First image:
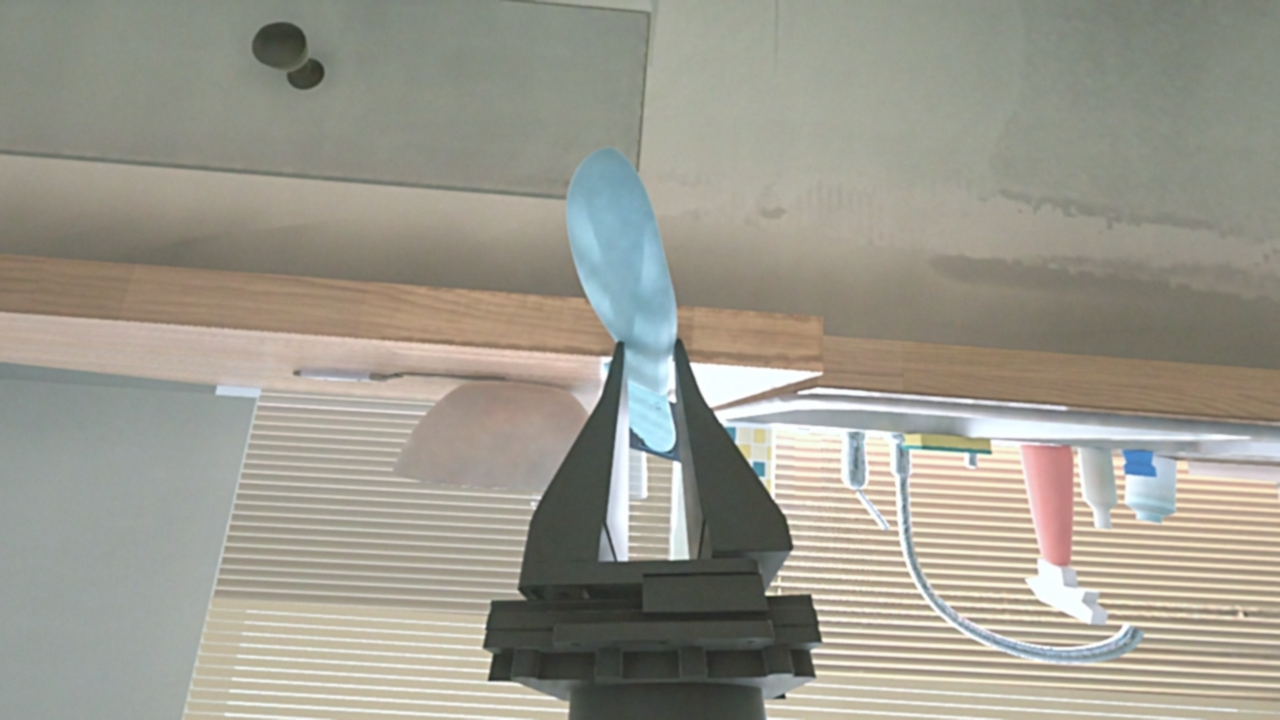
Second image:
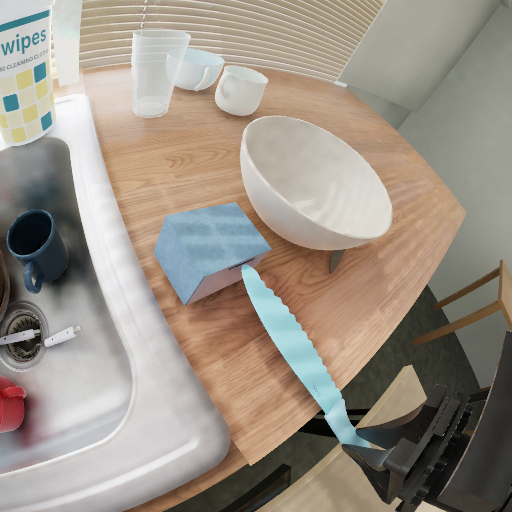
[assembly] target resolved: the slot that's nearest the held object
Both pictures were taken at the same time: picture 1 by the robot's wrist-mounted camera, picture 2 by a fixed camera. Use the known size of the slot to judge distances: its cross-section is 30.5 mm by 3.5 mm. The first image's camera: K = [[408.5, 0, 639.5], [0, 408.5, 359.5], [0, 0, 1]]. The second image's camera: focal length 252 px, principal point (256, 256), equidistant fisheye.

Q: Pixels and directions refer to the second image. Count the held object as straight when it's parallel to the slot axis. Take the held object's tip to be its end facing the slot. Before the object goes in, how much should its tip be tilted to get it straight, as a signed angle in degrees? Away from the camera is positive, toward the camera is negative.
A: +14°

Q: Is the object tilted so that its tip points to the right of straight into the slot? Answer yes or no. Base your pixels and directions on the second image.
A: yes

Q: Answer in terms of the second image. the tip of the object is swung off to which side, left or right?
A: right
